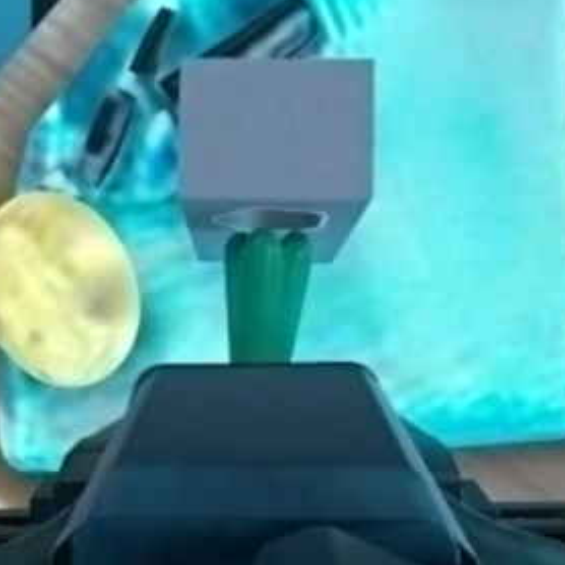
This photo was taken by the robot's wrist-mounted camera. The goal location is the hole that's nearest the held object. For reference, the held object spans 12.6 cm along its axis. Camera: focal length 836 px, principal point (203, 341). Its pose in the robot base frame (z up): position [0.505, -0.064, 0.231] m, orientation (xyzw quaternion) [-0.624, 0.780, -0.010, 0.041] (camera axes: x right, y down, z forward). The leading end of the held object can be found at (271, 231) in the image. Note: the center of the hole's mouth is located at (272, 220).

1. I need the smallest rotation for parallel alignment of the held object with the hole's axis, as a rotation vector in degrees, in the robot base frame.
[0, 0, 1]
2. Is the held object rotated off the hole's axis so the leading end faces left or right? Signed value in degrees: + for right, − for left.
1
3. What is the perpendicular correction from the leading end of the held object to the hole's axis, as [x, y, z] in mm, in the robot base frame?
[0.0, -0.2, -2.7]
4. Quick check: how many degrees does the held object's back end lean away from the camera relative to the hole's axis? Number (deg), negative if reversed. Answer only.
0
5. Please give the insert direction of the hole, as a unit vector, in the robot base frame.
[0.97, -0.24, 0.00]
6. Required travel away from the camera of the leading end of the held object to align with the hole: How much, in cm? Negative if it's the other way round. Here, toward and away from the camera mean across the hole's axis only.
0.27
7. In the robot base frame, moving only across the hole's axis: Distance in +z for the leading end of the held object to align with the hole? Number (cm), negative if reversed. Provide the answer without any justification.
-0.27
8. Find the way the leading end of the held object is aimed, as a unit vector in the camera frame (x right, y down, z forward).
[0.05, -1.00, 0.07]
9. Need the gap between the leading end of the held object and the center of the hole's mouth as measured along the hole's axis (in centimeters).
0.28
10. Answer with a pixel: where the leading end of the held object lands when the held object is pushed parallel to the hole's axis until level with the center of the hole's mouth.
(271, 217)
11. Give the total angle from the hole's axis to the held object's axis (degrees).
1
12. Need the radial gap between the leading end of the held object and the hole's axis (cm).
0.27
